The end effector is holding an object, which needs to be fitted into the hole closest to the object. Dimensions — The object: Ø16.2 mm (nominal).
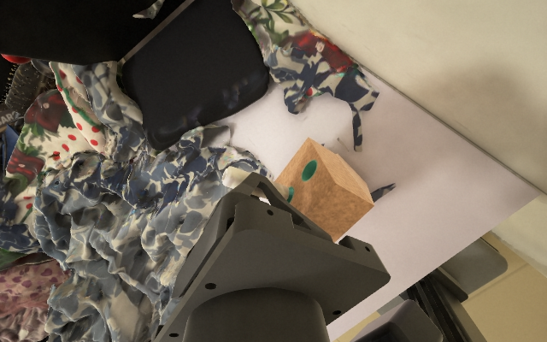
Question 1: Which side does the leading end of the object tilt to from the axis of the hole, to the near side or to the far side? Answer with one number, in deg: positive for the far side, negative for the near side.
+6

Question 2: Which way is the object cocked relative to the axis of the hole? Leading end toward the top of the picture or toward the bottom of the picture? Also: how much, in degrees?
Up, 6°

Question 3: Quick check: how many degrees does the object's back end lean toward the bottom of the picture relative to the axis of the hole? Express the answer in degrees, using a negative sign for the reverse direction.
+6
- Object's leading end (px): (285,195)
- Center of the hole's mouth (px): (287,197)
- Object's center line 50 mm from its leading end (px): (234,178)
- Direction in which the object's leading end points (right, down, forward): [0.84, 0.33, 0.44]
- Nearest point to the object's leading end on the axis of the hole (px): (284,195)
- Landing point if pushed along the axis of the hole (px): (288,196)
